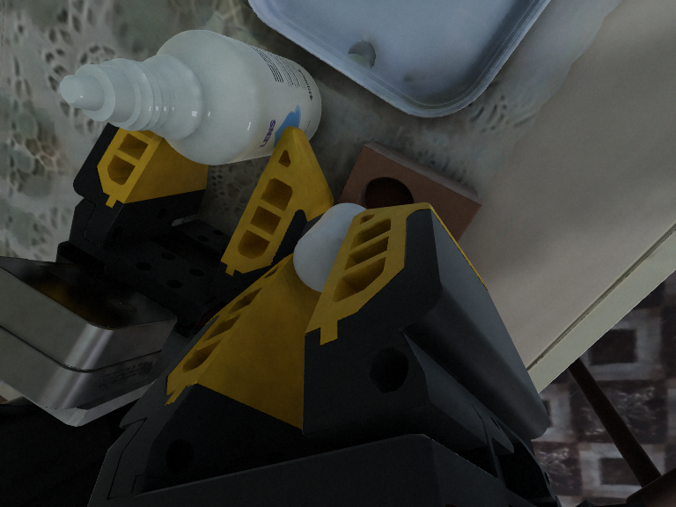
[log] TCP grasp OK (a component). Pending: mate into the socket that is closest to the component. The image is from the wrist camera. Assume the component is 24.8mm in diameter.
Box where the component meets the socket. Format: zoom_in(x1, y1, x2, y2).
zoom_in(270, 130, 430, 290)
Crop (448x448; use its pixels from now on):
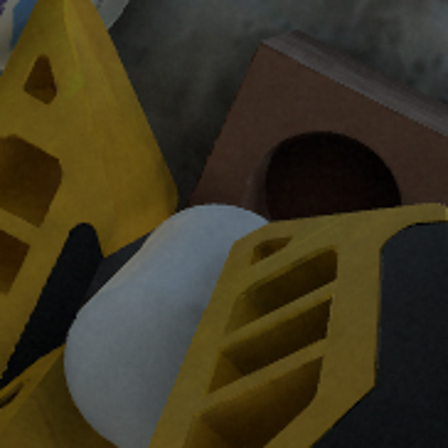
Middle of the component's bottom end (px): [221, 294]
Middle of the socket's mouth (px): [320, 213]
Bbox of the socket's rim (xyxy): [242, 131, 402, 291]
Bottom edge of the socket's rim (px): [316, 291]
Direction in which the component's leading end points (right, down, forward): [0.30, -0.34, 0.89]
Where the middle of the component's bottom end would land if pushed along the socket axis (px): [268, 238]
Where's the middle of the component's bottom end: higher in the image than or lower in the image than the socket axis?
Lower
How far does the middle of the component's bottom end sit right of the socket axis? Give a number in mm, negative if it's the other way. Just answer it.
-8.3
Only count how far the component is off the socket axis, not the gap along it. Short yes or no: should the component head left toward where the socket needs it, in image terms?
No
